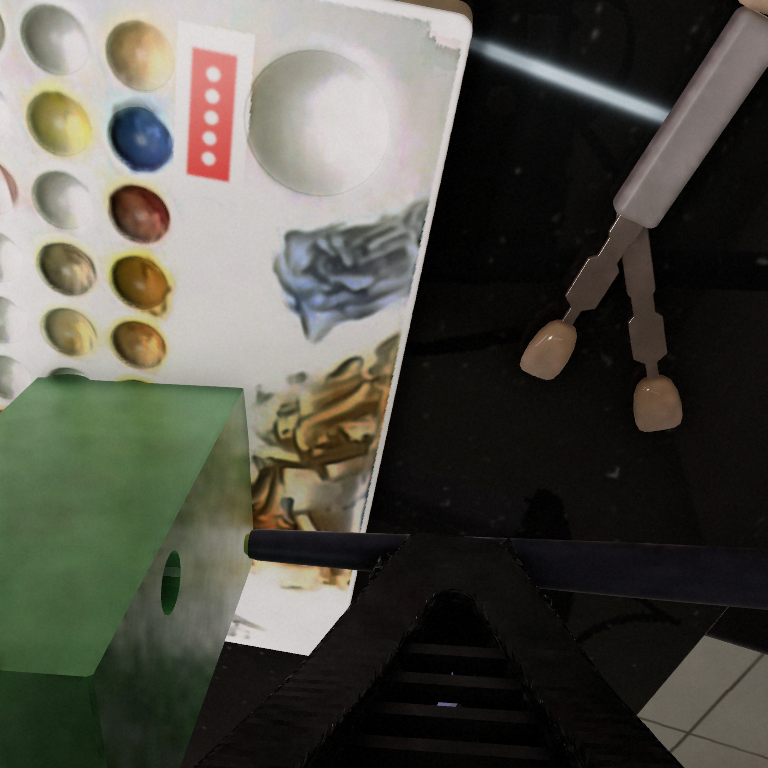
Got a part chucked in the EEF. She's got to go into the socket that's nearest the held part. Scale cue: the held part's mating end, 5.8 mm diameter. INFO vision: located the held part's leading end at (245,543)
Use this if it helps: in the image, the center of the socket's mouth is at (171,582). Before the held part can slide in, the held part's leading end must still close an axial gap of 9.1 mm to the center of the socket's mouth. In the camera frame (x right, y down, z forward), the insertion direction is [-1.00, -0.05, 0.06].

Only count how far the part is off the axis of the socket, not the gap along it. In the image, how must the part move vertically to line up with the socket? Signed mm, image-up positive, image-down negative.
-6.5 mm

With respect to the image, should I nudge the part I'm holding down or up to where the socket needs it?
down

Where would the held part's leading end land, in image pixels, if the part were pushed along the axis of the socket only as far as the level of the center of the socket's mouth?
(189,540)

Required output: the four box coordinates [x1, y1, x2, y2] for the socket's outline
[161, 550, 180, 615]

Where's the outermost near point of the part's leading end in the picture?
(242,543)

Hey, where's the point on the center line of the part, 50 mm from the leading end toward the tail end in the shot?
(566,565)

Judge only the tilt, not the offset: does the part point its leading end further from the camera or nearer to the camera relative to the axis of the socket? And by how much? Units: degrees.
Further, 1°

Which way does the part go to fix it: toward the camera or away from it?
Toward the camera, 7.5 mm.

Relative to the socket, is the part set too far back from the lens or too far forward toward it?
Too far back from the lens, 7.5 mm.

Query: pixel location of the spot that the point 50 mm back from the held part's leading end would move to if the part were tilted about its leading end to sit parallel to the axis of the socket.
(565,564)

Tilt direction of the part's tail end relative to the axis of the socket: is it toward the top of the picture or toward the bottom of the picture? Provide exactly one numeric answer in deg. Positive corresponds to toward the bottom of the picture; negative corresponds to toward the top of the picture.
0

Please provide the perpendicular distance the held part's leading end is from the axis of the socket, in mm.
9.9 mm
